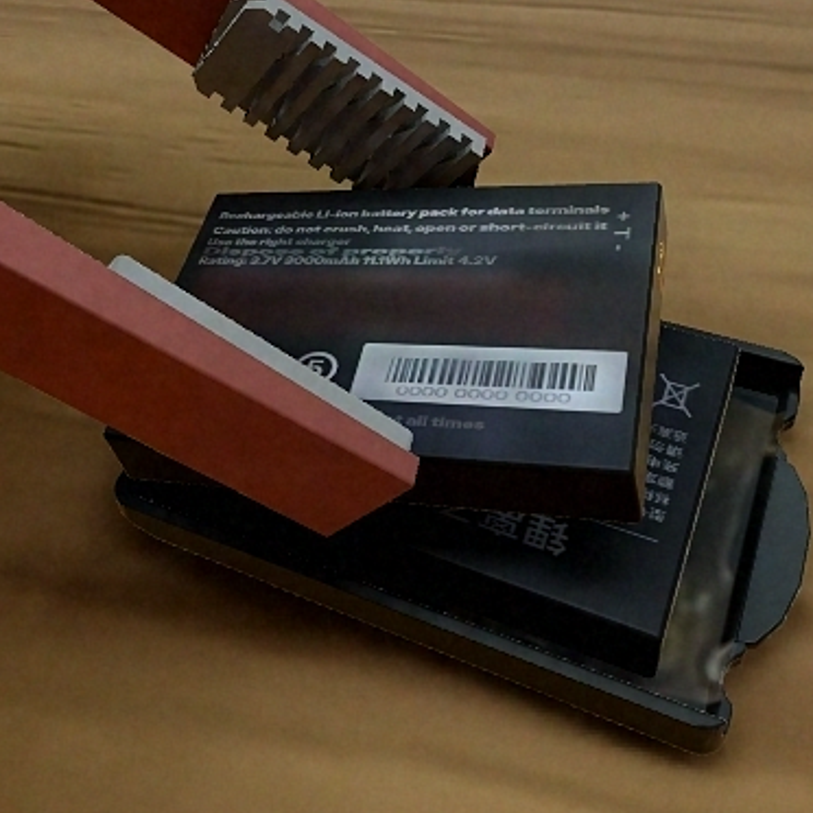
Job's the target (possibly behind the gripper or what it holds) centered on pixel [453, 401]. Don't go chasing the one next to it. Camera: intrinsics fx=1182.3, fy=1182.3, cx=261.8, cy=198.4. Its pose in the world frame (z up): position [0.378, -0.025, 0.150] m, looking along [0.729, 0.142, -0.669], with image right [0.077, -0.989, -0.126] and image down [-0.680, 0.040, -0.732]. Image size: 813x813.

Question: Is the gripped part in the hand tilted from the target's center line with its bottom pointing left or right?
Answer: Right
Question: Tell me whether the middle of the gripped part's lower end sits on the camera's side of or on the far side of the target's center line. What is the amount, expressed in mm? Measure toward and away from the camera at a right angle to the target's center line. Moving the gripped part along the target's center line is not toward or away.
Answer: 3.4 mm to the far side
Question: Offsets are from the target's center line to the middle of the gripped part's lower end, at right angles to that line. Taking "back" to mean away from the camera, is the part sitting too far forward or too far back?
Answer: too far back
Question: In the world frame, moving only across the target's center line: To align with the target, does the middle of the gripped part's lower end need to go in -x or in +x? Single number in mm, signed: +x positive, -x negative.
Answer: -3.3
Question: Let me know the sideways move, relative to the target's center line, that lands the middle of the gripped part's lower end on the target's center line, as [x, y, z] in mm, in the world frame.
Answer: [-3.3, -7.0, 0.0]
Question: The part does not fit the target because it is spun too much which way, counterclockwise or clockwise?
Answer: counterclockwise
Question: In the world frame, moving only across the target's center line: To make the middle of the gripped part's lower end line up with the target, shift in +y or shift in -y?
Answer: -y
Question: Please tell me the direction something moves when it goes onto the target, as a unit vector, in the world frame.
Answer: [0.00, 0.00, -1.00]
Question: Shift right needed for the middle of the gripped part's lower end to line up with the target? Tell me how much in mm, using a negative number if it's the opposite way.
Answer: 7.0
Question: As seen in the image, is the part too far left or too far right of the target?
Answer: Too far left
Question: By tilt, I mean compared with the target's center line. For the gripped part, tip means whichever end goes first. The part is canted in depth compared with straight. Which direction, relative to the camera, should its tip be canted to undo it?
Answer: Away from the camera
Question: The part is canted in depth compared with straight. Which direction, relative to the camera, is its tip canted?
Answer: Toward the camera
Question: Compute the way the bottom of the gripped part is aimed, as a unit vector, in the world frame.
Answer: [-0.03, -0.18, -0.98]
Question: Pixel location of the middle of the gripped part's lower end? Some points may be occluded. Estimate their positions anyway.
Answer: (401, 355)
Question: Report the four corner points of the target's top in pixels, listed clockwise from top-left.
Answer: (305, 230), (744, 342), (664, 646), (158, 462)
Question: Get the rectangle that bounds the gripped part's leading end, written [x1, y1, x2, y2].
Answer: [127, 233, 668, 527]
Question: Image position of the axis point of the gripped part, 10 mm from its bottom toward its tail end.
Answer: (384, 307)
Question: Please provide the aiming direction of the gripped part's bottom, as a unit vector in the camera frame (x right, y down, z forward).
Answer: [0.30, 0.74, 0.61]
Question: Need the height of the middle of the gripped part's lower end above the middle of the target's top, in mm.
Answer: 6.4
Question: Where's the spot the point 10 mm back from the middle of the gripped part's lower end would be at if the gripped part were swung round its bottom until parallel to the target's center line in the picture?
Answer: (397, 308)
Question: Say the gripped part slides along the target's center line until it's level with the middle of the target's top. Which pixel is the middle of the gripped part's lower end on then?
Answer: (403, 384)
